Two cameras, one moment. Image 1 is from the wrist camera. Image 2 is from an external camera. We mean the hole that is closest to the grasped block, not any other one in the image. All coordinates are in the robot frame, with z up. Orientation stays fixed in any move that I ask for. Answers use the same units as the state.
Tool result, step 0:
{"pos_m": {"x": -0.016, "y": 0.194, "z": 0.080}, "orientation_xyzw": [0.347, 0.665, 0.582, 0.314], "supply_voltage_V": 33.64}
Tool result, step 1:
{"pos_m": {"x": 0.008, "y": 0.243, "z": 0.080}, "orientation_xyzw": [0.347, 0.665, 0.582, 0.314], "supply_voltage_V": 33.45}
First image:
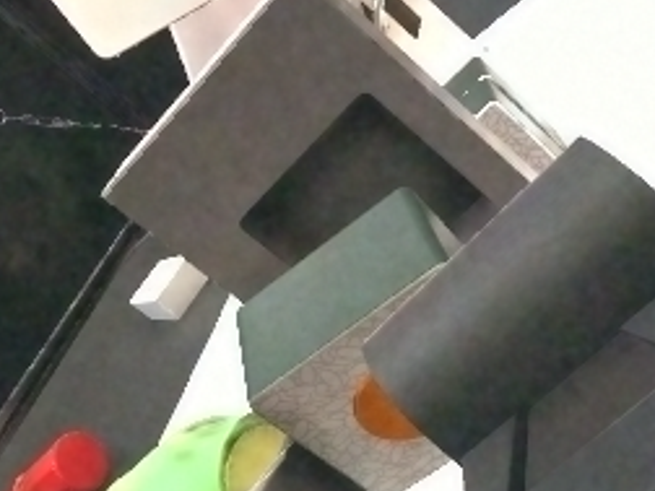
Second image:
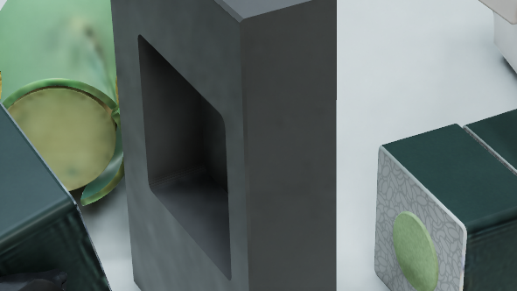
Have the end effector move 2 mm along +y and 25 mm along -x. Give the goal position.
{"x": -0.017, "y": 0.245, "z": 0.080}

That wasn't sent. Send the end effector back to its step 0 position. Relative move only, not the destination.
{"x": -0.024, "y": -0.049, "z": 0.000}
